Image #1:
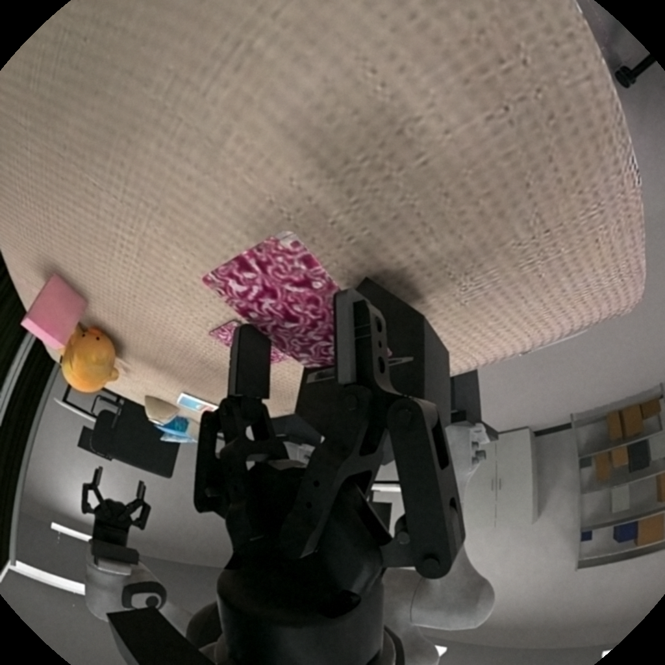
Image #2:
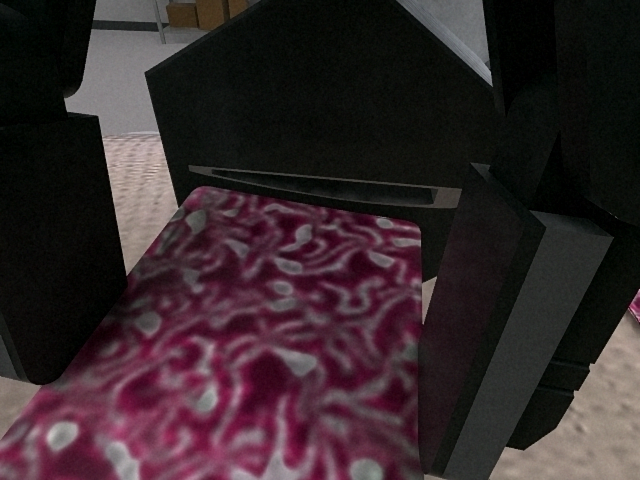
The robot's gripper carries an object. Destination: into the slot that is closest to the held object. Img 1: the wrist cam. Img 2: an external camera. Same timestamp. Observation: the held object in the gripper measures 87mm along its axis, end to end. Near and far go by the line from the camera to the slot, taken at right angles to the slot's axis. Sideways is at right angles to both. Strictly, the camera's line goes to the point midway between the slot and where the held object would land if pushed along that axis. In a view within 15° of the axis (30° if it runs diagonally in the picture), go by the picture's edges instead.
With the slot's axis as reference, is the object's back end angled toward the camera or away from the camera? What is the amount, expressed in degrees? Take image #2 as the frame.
away, 3 degrees
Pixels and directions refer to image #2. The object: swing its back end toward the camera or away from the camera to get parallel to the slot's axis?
toward
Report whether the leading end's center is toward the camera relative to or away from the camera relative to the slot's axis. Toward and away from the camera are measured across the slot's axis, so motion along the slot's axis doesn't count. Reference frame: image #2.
toward
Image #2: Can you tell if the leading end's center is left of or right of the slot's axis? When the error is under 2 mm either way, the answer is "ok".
left
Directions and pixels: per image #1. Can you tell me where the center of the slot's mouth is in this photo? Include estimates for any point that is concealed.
(354, 367)
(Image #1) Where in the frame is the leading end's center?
(346, 362)
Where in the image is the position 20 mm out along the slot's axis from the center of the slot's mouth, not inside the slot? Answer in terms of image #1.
(335, 353)
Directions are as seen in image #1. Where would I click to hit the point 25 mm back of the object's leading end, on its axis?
(322, 339)
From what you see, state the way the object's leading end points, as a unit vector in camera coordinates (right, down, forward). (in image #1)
[0.54, 0.55, 0.64]
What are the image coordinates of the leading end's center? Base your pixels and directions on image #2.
(305, 203)
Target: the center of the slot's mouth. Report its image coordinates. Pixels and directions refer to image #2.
(321, 188)
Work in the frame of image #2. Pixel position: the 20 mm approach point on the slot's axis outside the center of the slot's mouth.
(310, 233)
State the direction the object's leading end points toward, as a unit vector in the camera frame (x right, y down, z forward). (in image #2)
[0.20, -0.68, 0.70]
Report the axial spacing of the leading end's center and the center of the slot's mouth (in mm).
11.8 mm
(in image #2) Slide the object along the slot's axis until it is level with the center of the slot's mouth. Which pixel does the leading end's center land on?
(312, 179)
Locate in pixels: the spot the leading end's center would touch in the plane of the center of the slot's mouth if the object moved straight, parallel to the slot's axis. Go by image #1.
(357, 370)
